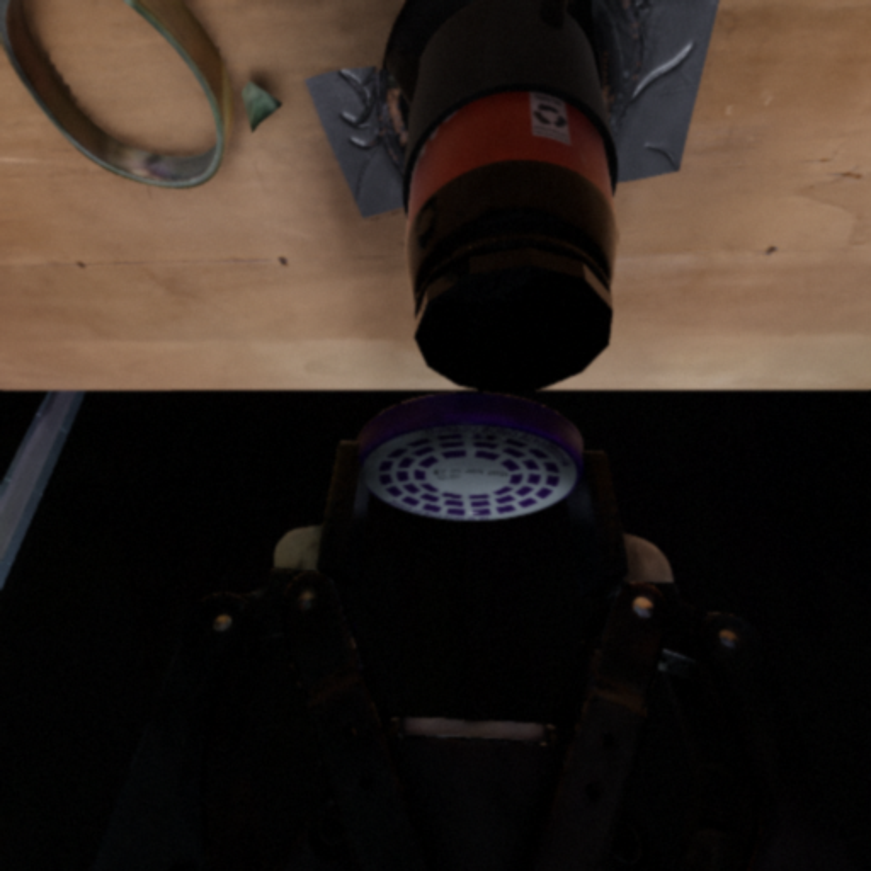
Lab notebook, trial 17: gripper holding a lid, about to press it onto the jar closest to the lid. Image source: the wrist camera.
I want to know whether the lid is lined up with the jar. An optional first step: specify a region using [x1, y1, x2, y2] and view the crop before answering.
[260, 80, 780, 600]
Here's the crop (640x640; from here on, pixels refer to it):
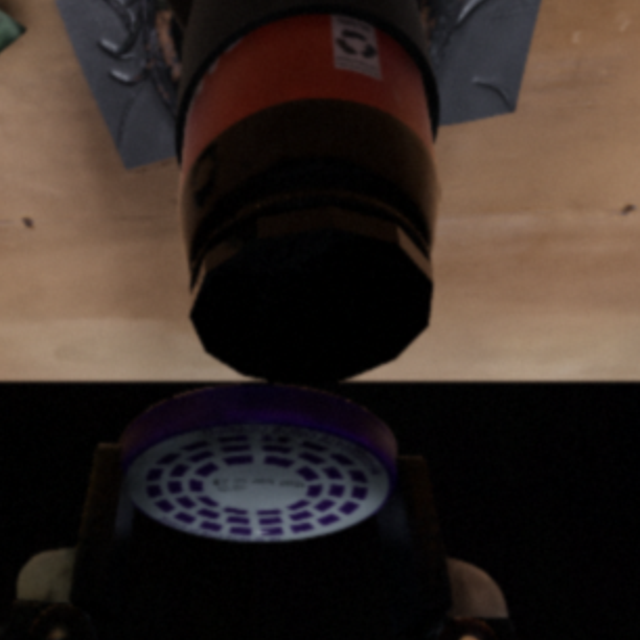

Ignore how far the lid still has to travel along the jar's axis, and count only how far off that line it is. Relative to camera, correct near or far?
Near

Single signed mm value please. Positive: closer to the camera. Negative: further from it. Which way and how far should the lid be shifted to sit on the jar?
11.8

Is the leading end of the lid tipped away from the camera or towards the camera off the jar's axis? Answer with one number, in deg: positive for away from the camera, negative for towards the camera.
3

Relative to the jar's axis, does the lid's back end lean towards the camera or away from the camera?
towards
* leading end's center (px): (255, 462)
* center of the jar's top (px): (308, 321)
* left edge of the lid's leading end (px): (122, 465)
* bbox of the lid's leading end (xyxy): [118, 382, 395, 516]
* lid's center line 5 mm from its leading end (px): (255, 480)
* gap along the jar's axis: 33.8 mm
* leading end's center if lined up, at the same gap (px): (313, 440)
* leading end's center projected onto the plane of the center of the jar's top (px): (256, 350)
